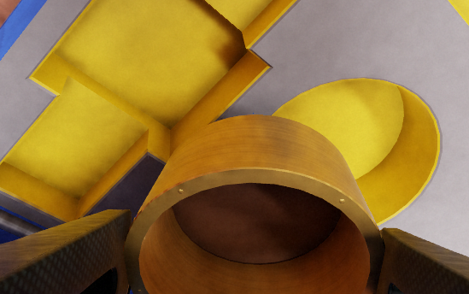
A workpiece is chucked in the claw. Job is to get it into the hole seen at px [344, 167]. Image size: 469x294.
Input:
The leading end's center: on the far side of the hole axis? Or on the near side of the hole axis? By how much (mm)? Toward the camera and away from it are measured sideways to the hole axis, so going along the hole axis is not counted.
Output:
near side, 11.4 mm
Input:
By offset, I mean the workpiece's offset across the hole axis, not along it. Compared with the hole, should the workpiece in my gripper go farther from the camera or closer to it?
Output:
It should go farther from the camera.
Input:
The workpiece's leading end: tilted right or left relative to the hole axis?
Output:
right
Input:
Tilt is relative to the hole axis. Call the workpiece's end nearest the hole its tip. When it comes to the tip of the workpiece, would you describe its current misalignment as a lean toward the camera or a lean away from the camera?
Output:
Away
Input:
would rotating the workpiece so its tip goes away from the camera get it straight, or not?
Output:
no
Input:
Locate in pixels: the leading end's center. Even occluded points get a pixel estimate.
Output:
[257, 195]
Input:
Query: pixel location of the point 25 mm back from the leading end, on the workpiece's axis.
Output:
[255, 268]
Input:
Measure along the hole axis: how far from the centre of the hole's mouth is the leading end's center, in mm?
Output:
13.3 mm
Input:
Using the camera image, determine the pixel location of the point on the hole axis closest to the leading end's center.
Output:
[357, 197]
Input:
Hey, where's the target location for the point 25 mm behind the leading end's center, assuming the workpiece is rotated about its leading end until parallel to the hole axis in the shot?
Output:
[271, 268]
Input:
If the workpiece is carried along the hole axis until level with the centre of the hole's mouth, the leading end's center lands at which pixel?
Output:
[252, 164]
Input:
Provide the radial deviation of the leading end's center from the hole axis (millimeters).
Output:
27.8 mm
